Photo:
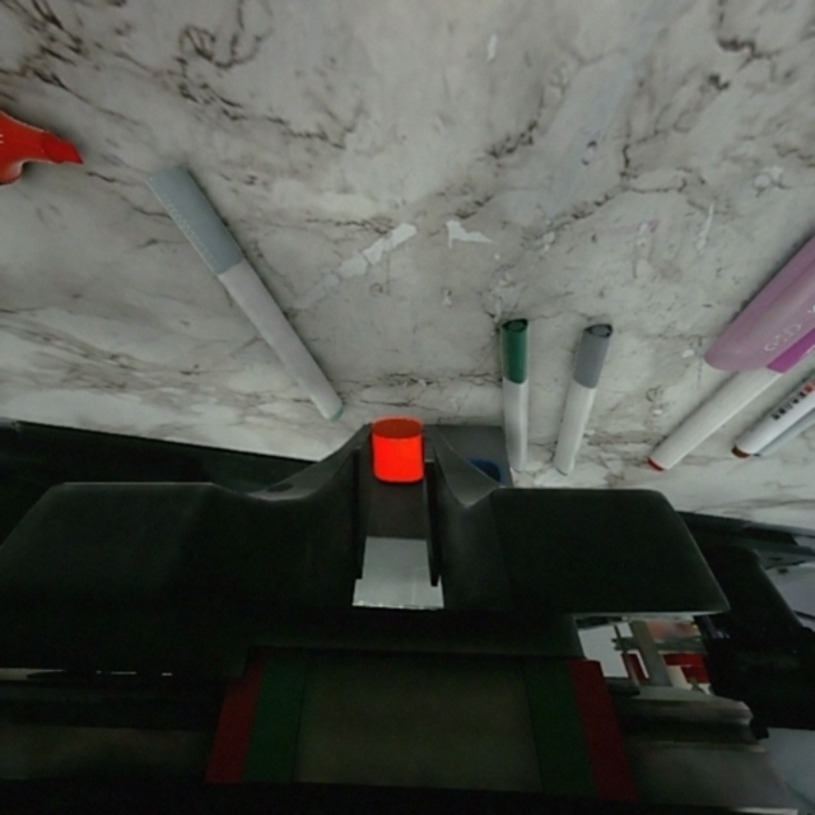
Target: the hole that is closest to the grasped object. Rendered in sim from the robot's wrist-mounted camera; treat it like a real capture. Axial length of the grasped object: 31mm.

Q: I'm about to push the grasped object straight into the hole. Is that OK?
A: Not yet. Tilt the grasped object's rear end 7° nearer to the camera, pivoting on its leading end. Shift the grasped object 4 mm further from the camera. Then slide it straight in.
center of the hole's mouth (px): (399, 471)
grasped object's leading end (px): (400, 468)
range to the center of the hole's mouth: 17.3 cm
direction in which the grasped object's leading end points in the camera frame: [0.03, 0.76, 0.65]
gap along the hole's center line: 9 mm
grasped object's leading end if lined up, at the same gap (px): (399, 463)
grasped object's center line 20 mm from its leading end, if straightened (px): (398, 447)
